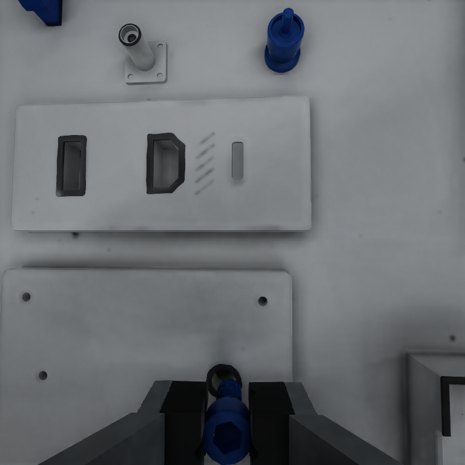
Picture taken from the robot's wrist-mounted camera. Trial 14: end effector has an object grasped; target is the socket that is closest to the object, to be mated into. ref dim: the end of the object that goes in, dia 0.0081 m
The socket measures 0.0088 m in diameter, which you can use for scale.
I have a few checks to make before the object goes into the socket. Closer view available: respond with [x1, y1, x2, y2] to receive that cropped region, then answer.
[150, 335, 280, 465]
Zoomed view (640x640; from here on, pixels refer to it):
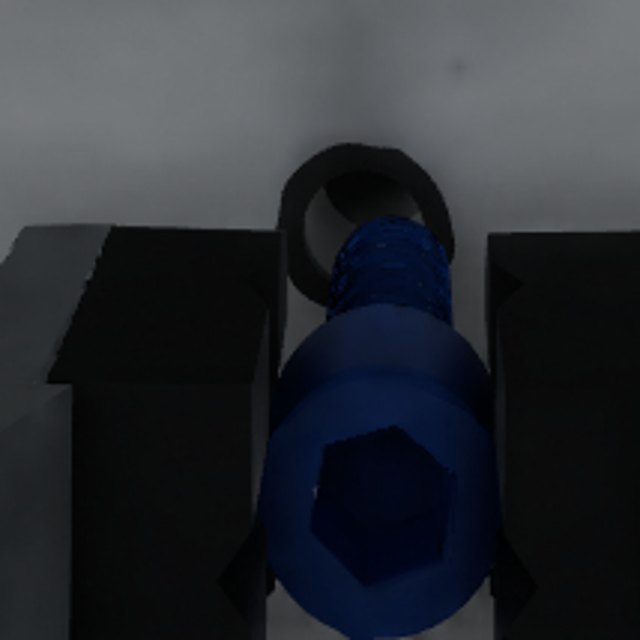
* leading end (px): (391, 274)
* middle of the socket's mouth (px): (363, 232)
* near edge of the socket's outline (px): (375, 171)
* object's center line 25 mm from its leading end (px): (381, 471)
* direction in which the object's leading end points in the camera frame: [0.01, 0.14, 0.99]
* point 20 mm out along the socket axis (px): (328, 392)
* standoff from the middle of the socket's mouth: 4 mm
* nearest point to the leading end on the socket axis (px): (357, 262)
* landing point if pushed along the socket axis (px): (396, 243)
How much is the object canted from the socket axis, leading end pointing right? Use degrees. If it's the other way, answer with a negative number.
-3
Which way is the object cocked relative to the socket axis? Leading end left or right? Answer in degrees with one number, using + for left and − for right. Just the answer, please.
3
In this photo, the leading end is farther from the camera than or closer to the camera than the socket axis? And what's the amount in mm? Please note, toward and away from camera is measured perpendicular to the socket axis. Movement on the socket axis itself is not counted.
0 mm
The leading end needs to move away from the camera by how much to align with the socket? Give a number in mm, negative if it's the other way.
0
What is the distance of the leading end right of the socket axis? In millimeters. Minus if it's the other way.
3
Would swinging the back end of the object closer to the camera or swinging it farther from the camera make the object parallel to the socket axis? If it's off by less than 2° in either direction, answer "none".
farther
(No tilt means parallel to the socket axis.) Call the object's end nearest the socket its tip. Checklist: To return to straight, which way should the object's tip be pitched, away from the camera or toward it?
The tip should be pitched 6° toward the camera.
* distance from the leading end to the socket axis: 3 mm
